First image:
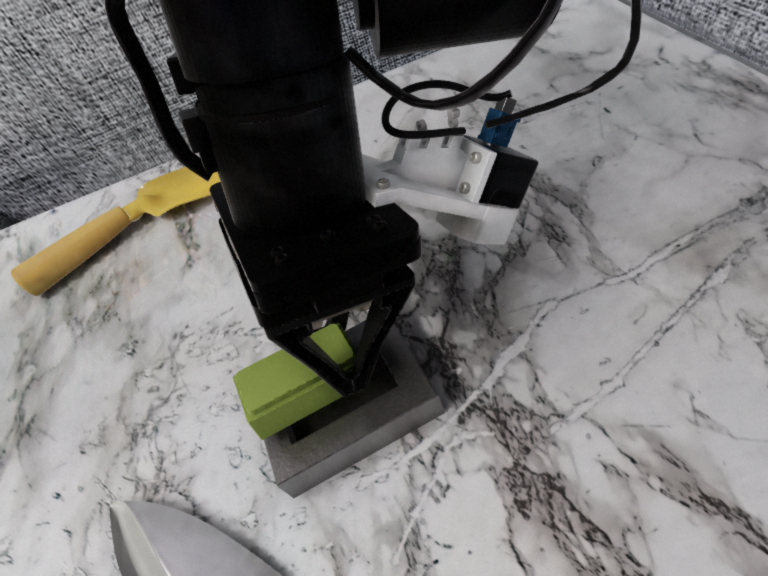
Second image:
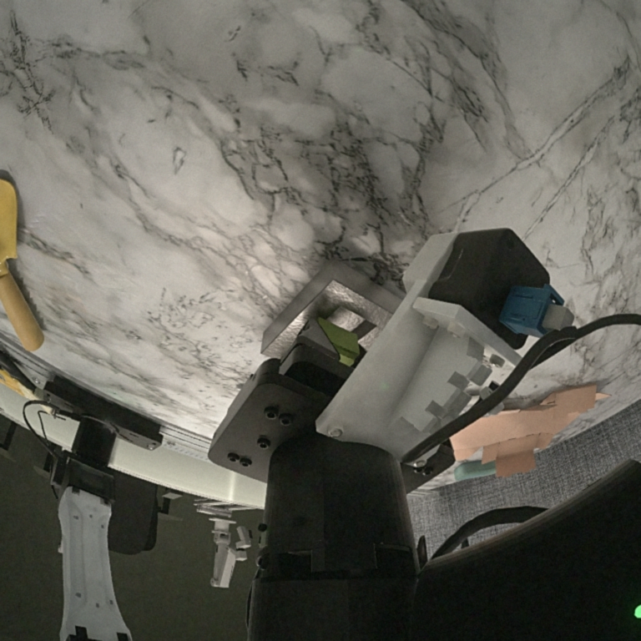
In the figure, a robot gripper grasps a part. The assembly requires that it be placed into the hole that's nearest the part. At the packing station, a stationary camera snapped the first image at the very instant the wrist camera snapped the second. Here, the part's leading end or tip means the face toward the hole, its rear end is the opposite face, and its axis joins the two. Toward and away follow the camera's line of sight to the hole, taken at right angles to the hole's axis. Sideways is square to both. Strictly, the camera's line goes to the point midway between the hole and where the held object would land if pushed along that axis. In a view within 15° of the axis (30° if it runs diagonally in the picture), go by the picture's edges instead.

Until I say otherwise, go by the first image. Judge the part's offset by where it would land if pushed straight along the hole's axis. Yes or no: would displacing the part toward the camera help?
Yes

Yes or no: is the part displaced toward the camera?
No

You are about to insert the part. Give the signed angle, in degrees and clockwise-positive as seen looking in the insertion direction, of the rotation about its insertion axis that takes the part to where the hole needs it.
+3°

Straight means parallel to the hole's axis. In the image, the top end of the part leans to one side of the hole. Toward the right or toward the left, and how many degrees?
Toward the right, 6°

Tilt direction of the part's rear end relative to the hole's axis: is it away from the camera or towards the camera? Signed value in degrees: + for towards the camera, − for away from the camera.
-1

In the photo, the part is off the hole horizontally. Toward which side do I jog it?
The right side

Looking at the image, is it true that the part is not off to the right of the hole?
Yes
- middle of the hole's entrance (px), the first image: [335, 390]
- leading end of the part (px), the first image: [307, 388]
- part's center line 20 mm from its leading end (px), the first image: [295, 368]
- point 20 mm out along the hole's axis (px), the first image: [322, 373]
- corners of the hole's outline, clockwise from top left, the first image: [274, 395], [374, 341], [398, 385], [291, 445]
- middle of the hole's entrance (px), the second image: [330, 340]
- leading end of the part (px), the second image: [313, 352]
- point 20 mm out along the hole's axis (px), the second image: [331, 363]
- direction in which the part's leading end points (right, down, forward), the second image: [-0.02, -0.67, 0.74]
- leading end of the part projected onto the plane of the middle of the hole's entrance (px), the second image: [313, 346]
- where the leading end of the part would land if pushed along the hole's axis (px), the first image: [311, 393]

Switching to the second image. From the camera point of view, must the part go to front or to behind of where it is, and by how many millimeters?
To front, 6.5 mm

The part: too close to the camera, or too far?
Too far

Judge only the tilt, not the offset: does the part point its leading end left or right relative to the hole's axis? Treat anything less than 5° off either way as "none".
none
